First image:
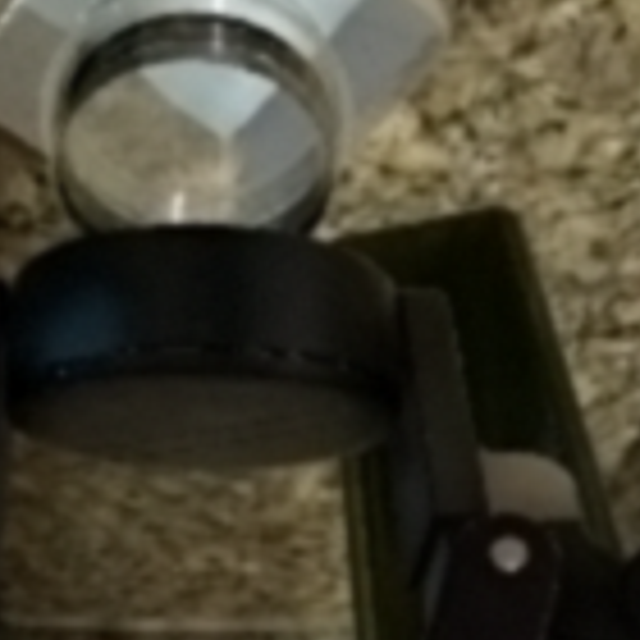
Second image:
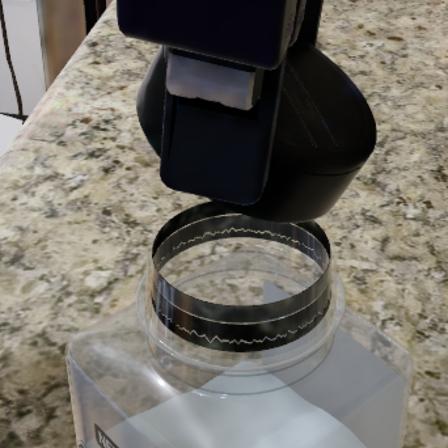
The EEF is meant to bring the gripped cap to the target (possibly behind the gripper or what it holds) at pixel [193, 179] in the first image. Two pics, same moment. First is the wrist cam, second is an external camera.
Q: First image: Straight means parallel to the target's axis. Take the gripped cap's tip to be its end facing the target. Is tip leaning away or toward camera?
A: toward

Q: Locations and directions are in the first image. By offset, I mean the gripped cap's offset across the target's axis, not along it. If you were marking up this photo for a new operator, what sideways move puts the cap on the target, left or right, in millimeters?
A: Left, 2.1 mm

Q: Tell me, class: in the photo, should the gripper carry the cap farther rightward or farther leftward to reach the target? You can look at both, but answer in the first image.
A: It should carry it farther leftward.

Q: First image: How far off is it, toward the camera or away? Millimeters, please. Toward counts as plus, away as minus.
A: +0.9 mm

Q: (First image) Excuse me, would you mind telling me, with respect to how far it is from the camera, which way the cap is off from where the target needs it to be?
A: Too near the camera
